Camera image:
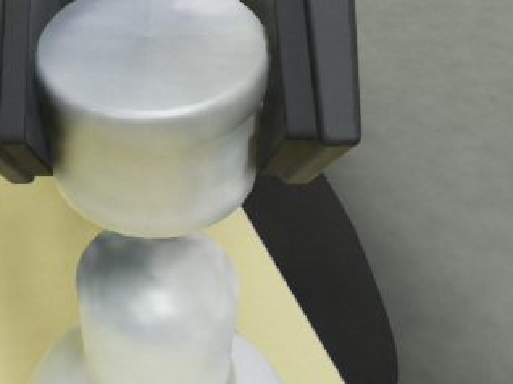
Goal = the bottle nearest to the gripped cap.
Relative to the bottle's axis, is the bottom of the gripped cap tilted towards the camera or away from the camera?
Away
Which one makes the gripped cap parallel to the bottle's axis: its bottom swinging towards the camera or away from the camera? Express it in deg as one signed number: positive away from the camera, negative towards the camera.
-5
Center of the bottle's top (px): (155, 276)
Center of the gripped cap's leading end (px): (151, 161)
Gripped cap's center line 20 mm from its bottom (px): (148, 51)
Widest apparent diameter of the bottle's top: 164 px
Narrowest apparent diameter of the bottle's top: 130 px
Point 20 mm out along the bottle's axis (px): (154, 191)
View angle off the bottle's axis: 38°
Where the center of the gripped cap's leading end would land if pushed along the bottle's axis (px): (152, 275)
